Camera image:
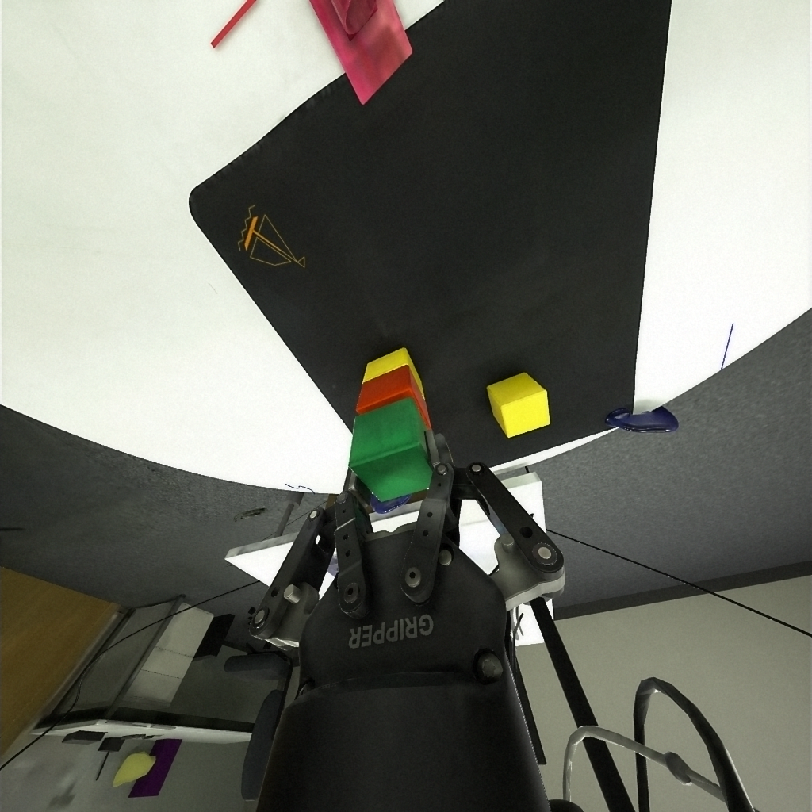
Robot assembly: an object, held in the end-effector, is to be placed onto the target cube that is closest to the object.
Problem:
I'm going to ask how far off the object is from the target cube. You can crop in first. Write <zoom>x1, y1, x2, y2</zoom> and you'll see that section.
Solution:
<zoom>330, 380, 460, 510</zoom>
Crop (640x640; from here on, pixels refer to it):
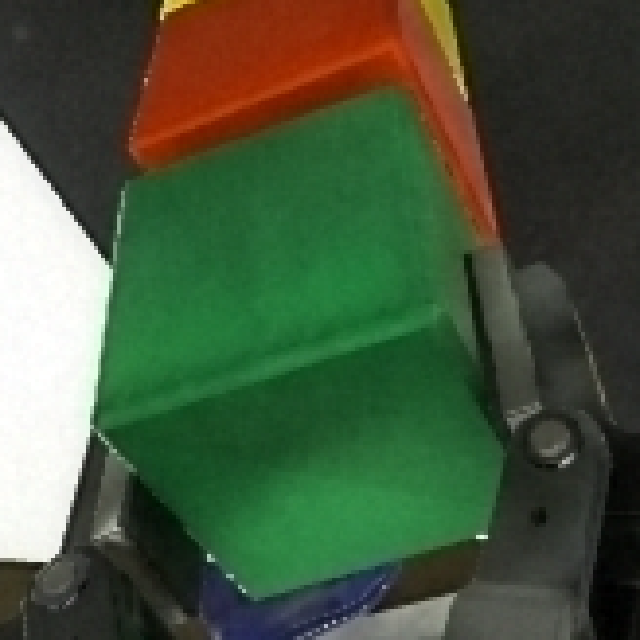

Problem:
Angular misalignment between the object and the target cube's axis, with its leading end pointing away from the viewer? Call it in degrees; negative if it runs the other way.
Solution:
-5.6

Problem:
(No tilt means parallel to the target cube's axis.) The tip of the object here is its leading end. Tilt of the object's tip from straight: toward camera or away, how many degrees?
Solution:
Toward, 5.6°

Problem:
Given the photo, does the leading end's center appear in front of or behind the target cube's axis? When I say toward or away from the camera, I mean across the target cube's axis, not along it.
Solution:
behind

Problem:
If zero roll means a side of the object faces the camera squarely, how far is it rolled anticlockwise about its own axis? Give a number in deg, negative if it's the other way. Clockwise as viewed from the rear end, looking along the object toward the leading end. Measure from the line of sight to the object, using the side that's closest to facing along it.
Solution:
+21.2

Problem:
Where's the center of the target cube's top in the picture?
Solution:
(320, 205)

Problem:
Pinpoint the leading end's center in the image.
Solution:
(319, 229)

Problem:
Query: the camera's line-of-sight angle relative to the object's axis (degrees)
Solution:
42.9°

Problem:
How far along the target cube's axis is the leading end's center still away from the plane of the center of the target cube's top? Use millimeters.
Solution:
3.1 mm

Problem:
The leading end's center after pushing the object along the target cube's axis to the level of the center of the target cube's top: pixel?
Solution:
(319, 219)

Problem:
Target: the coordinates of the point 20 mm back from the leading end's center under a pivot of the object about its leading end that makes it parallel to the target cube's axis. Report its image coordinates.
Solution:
(319, 307)
